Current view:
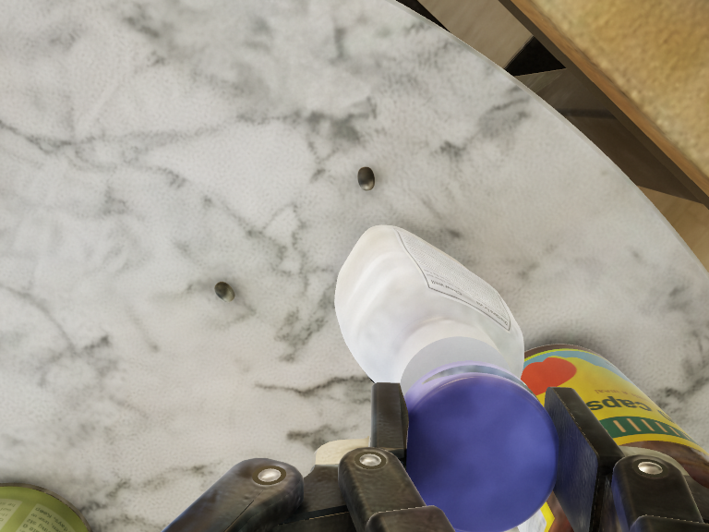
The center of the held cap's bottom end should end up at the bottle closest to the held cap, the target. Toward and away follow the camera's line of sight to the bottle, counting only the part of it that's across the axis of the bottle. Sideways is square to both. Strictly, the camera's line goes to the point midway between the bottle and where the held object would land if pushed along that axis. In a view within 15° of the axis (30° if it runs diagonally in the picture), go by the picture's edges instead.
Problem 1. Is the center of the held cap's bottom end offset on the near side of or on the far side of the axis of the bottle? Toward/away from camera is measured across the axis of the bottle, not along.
Near side

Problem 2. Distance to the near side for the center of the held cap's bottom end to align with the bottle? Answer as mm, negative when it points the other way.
-2.9

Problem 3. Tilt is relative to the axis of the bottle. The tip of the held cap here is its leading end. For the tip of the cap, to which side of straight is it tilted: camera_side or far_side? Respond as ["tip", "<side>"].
["tip", "far_side"]

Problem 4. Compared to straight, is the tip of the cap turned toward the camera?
No

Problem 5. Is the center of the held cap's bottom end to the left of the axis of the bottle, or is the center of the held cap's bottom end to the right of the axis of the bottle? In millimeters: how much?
1.6 mm left

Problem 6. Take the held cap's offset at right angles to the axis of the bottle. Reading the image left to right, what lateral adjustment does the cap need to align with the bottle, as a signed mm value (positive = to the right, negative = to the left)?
+1.6 mm

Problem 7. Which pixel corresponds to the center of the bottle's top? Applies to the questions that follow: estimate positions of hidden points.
[456, 391]

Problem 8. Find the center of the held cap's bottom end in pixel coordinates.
[469, 435]

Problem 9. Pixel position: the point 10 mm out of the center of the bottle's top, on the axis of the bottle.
[462, 406]

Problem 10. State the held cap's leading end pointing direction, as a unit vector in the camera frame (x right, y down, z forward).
[0.01, -0.12, 0.99]

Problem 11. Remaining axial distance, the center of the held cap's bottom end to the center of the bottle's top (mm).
31.1 mm

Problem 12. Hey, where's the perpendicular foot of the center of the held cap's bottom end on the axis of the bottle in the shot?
[478, 443]

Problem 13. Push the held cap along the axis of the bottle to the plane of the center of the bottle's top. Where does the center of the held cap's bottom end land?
[448, 385]
